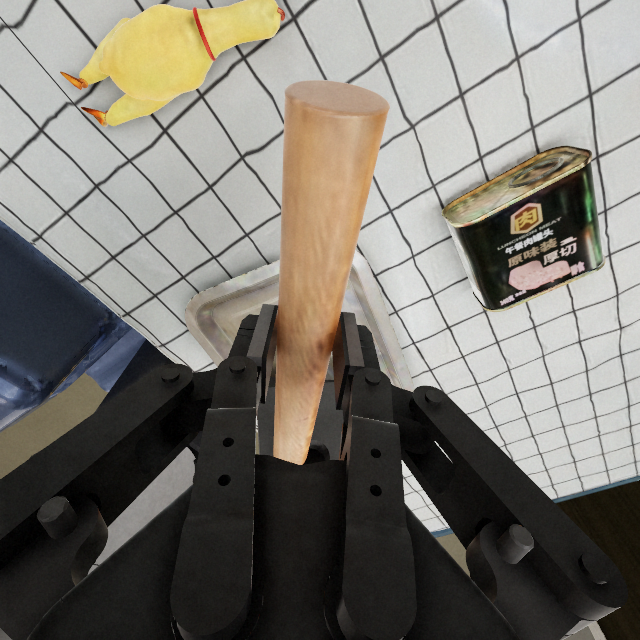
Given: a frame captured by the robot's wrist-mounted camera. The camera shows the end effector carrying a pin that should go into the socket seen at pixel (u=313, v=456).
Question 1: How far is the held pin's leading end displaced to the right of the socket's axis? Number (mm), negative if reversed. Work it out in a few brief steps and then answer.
Leading end at [290, 452], socket at [313, 456]
Gap along the axis ≈ 14.0 mm
Pushed straight in, it lands at [289, 458]
Its miss has a component of 22.7 px to the left
Scale that way ≈ 1.25 px/mm
Offset = 22.7 / 1.25 = 18.2 mm
Answer: -18.2
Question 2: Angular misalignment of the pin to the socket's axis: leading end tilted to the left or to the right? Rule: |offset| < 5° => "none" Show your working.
Leading end at [290, 452]
50 mm back along its center line: [294, 425]
If it were straight, that would be at [295, 424]
The difference has a component of 1.5 px to the left
At about 1.53 px/mm, that's 1.5 / 1.53 = 1.0 mm
Its back end leans asin(1.0 / 50) = 1° that way, so its leading end points to the right
Answer: none
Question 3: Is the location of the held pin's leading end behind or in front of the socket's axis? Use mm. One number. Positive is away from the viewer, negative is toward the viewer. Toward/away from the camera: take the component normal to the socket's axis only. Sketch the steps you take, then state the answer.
Leading end at [290, 452], socket at [313, 456]
Gap along the axis ≈ 14.0 mm
Pushed straight in, it lands at [289, 458]
Its miss has a component of 8.7 px toward the viewer
Scale that way ≈ 1.27 px/mm
Offset = 8.7 / 1.27 = 6.9 mm
Answer: -6.9
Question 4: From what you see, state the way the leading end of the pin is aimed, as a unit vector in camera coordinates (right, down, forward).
[-0.11, 0.66, 0.75]
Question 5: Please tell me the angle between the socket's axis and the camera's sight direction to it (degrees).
20°
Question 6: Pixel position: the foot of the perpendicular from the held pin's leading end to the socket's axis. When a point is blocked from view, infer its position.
[315, 450]
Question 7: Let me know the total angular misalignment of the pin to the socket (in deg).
1°
